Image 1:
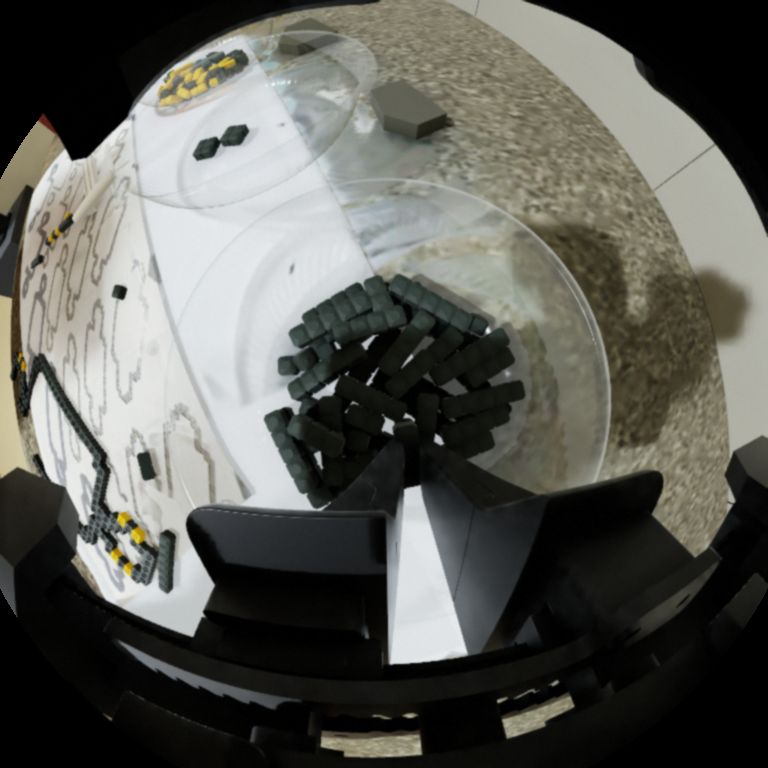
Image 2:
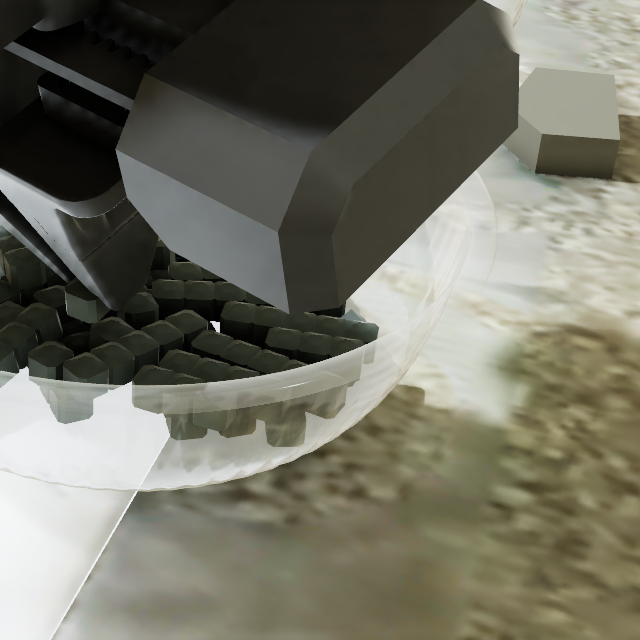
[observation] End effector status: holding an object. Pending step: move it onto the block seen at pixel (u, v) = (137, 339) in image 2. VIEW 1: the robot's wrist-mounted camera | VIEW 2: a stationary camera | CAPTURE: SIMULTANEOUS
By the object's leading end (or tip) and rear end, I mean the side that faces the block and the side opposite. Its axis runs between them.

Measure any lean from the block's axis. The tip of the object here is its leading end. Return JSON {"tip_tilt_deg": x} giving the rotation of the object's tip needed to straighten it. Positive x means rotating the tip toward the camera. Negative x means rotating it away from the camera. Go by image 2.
{"tip_tilt_deg": 5.4}
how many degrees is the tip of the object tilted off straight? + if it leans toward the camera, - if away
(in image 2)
-5.4°
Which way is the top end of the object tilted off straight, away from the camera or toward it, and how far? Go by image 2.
Toward the camera, 5.4 degrees
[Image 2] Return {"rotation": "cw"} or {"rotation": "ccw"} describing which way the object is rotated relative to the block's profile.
{"rotation": "ccw"}
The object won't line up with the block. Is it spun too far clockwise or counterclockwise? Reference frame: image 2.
It's spun 18.0° too far counterclockwise.
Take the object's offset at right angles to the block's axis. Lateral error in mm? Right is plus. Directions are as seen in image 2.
-6.9 mm
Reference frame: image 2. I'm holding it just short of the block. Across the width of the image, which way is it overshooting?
To the left.
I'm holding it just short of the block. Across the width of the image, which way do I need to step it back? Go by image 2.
To the right.
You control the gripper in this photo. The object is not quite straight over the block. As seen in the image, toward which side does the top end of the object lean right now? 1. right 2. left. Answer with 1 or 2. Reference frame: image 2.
2
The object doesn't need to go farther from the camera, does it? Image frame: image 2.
No, it doesn't.
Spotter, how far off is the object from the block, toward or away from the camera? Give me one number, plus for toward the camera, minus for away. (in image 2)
-3.5 mm
